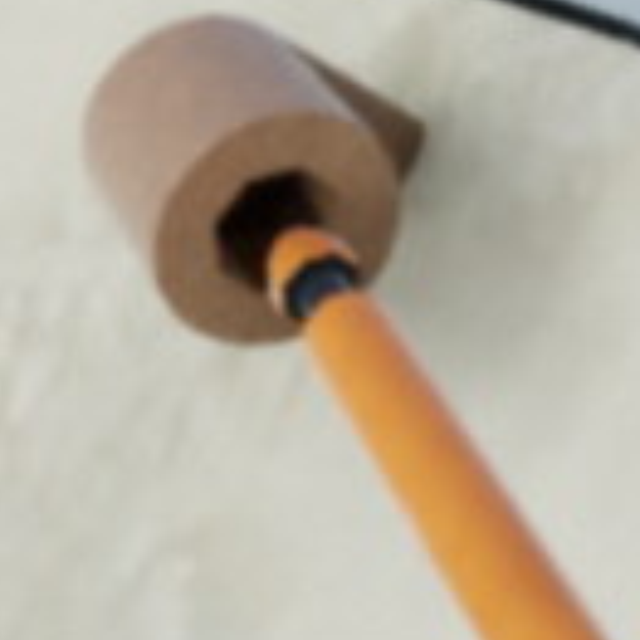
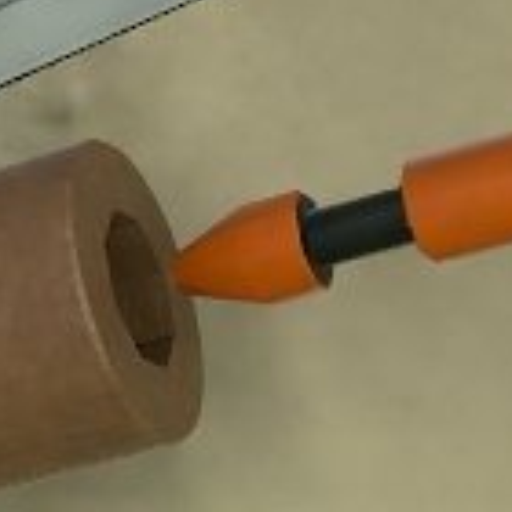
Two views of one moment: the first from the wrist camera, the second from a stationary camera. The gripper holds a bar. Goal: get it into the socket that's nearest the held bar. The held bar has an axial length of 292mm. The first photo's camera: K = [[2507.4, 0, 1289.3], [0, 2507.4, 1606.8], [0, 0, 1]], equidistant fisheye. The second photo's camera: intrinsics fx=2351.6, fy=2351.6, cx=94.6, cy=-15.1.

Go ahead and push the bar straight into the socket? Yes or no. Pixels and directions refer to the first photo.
No. Swing the bar's tail end 3° right, pivoting on its leading end. Then slide it straight in.
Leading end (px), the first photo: [291, 242]
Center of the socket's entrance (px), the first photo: [279, 231]
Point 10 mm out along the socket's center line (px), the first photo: [304, 263]
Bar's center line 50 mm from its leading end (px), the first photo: [415, 439]
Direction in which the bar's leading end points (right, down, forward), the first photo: [-0.52, -0.76, 0.40]
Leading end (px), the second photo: [177, 275]
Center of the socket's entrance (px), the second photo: [140, 288]
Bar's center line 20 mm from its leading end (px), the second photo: [376, 223]
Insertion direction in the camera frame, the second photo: [-0.90, 0.31, 0.31]
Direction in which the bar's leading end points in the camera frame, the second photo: [-0.89, 0.28, 0.35]
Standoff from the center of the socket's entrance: 3.9 mm
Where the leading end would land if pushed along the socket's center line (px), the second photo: [140, 286]
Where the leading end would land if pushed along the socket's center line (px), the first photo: [281, 230]

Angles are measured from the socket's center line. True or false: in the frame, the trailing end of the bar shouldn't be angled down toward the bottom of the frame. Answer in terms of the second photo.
True

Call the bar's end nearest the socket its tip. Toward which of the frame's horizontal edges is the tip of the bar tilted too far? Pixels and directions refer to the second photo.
Toward the top edge
